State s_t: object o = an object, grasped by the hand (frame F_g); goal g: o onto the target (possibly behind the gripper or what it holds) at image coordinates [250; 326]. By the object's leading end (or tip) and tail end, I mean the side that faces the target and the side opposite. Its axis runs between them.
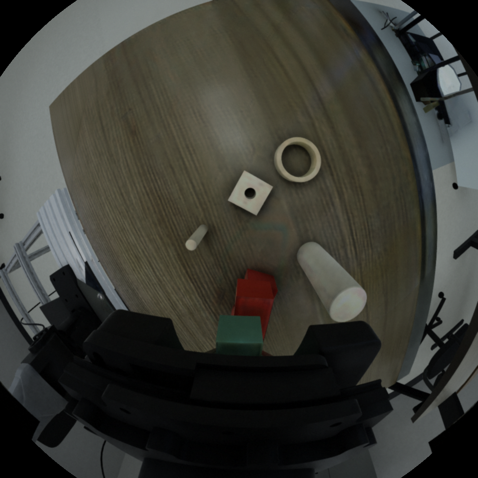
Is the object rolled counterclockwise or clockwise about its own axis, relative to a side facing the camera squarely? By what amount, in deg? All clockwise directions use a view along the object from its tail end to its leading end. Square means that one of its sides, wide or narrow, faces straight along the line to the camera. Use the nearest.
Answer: Clockwise, 1.1 deg
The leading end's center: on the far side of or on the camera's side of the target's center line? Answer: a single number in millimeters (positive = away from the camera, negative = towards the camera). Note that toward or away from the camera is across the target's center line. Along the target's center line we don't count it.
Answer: +7.6
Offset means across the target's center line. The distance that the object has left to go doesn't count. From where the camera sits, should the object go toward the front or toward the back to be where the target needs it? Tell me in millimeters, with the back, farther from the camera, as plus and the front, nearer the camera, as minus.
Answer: -7.6 mm
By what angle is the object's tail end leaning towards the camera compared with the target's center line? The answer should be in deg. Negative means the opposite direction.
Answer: +0.7
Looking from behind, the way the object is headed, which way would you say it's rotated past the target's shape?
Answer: Counterclockwise.
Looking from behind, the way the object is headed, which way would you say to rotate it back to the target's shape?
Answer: Clockwise.
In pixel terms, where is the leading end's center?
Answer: [238, 343]
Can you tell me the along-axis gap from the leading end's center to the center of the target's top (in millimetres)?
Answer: 12.7 mm
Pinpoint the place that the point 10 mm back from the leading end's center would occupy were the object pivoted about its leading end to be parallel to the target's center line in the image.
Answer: [238, 352]
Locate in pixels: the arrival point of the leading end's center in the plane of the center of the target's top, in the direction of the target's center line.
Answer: [238, 332]
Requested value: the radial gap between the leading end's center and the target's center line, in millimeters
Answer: 12.3 mm
